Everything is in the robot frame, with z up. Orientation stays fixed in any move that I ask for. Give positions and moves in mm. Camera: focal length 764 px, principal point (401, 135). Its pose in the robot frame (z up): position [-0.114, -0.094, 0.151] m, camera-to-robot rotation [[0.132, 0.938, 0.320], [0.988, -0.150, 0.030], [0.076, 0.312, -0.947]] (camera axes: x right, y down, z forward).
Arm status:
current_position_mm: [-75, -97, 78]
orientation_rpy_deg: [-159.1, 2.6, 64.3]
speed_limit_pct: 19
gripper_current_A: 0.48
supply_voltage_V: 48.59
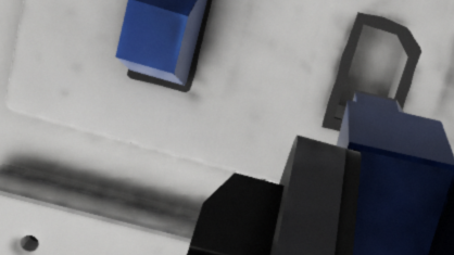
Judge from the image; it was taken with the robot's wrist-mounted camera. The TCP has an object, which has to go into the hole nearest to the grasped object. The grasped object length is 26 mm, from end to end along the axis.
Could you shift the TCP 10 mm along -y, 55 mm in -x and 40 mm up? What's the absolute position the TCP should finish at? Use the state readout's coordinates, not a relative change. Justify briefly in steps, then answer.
Now at [-75, -97, 78]
Move by [-55, -10, 40]
x: -75 - 55 = -130
y: -97 - 10 = -107
z: 78 + 40 = 118
So: [-130, -107, 118]
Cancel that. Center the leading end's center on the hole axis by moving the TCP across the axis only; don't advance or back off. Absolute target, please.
[-77, -95, 78]
